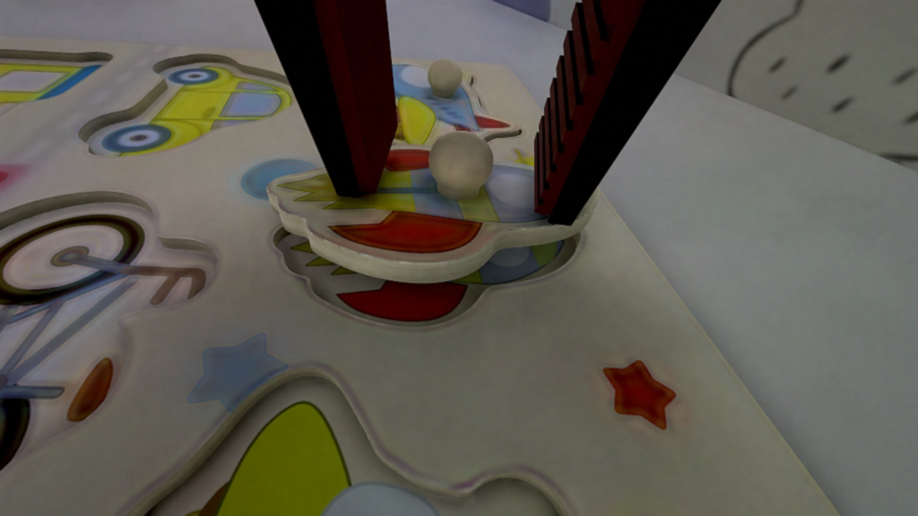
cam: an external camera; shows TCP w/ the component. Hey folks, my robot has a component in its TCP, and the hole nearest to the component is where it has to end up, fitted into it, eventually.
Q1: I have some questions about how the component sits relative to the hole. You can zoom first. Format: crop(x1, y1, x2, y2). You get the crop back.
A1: crop(120, 16, 620, 516)
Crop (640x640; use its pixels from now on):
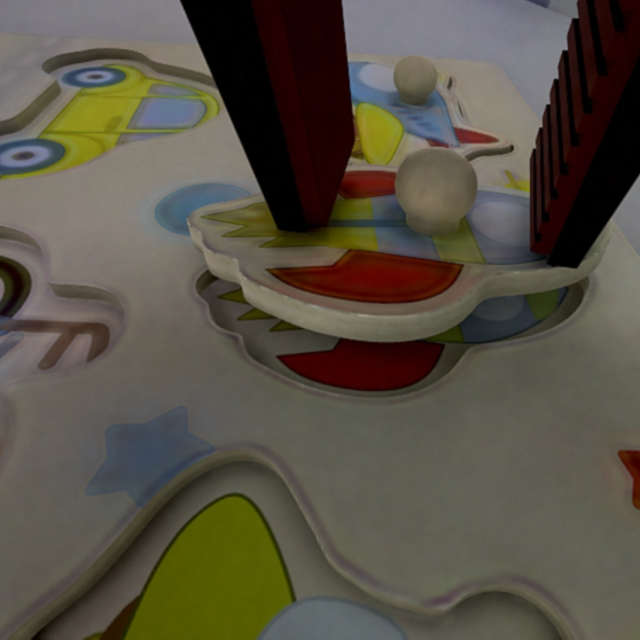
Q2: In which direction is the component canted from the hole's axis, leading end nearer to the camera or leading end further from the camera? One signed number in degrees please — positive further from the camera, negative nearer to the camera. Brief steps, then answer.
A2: Leading end at x=412, y=246
10 mm back along its center line: x=416, y=192
If it were straight, that would be at x=416, y=195
The difference has a component of 3.7 px further from the camera
At about 3.48 px/mm, that's 3.7 / 3.48 = 1.1 mm
Its tail end leans asin(1.1 / 10) = 6° that way, so its leading end points nearer to the camera
Answer: -6
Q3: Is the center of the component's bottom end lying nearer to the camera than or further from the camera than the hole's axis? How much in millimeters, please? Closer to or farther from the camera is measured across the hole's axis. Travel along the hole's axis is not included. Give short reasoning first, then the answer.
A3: Leading end at x=412, y=246, hole at x=403, y=283
Gap along the axis ≈ 8.1 mm
Pushed straight in, it lands at x=408, y=280
Its miss has a component of 2.8 px further from the camera
Scale that way ≈ 3.7 px/mm
Offset = 2.8 / 3.7 = 0.8 mm
Answer: Further, 0.8 mm
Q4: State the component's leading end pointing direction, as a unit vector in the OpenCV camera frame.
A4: [-0.10, 0.76, 0.64]
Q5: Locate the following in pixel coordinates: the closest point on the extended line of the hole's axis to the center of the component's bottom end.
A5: x=406, y=248
